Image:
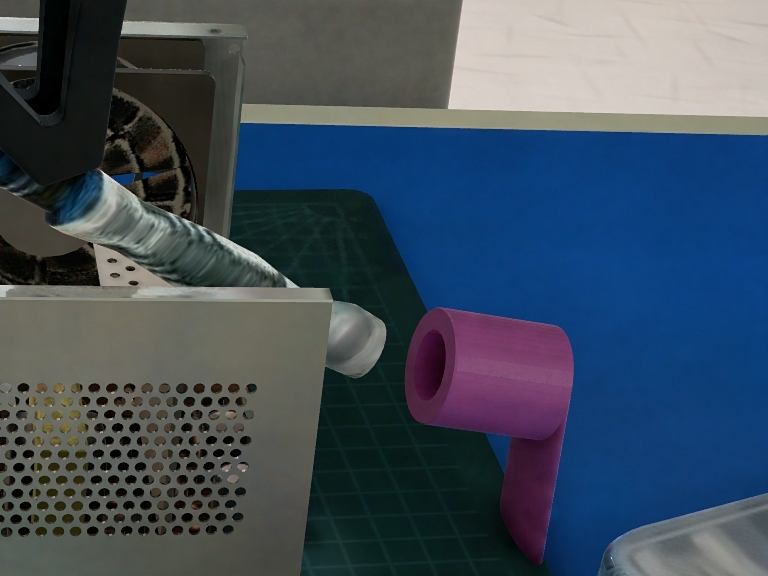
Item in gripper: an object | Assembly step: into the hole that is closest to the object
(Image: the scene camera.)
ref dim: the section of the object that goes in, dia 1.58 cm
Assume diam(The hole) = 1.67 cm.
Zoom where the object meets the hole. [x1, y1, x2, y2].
[100, 176, 500, 576]
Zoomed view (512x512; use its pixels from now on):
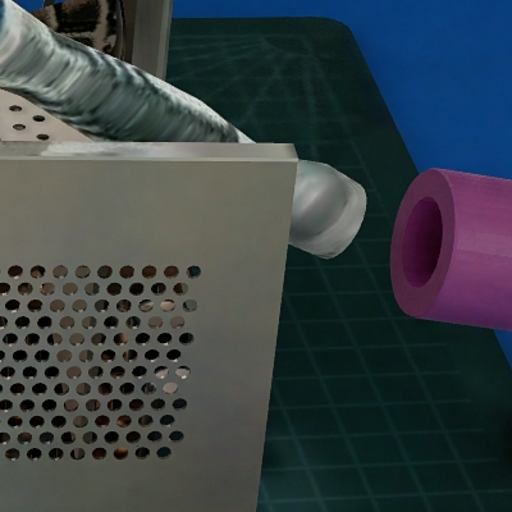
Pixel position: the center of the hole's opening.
(422, 242)
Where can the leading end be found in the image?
(342, 222)
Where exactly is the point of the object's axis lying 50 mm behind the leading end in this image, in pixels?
(118, 106)
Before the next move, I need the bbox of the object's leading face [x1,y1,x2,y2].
[317, 184, 369, 260]
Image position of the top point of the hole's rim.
(428, 196)
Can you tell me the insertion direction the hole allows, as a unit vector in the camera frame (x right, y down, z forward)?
[0.91, 0.14, 0.40]
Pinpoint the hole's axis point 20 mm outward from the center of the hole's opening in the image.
(321, 227)
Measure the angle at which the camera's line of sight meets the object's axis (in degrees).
61°
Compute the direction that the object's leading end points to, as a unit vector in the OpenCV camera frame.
[0.78, 0.41, 0.48]
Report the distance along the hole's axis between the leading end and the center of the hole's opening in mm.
14.7 mm
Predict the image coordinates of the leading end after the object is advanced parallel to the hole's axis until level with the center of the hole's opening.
(416, 233)
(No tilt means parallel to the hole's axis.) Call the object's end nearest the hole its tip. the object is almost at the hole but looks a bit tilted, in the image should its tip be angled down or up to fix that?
its tip should be angled up.
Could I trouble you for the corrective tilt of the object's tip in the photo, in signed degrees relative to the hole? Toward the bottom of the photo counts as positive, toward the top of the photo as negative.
-16°
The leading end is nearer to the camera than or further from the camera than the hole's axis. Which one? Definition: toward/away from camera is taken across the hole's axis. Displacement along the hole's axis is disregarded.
further
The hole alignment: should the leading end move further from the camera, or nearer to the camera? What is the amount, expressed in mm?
nearer, 3.0 mm
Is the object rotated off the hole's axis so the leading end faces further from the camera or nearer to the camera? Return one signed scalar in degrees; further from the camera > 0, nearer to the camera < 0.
7
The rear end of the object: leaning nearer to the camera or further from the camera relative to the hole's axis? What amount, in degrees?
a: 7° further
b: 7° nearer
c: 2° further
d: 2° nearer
b
